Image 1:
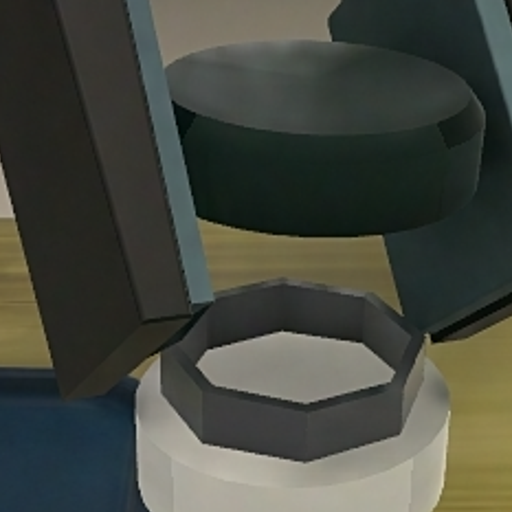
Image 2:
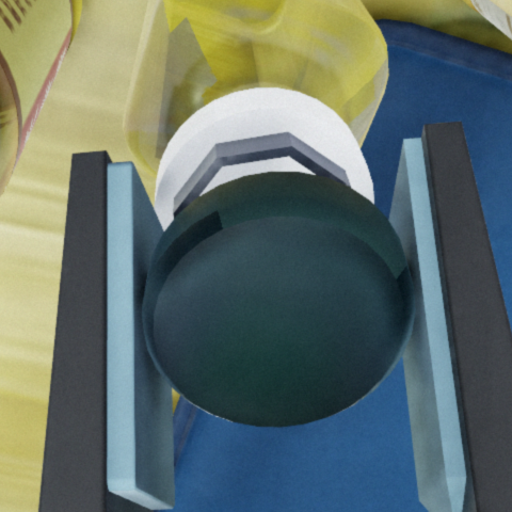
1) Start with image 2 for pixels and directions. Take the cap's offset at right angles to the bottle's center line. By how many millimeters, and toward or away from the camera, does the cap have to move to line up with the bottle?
1.9 mm away from the camera.

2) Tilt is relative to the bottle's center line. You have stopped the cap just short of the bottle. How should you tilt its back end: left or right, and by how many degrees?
Right, 3°

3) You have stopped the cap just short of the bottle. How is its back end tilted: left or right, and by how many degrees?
Left, 3°
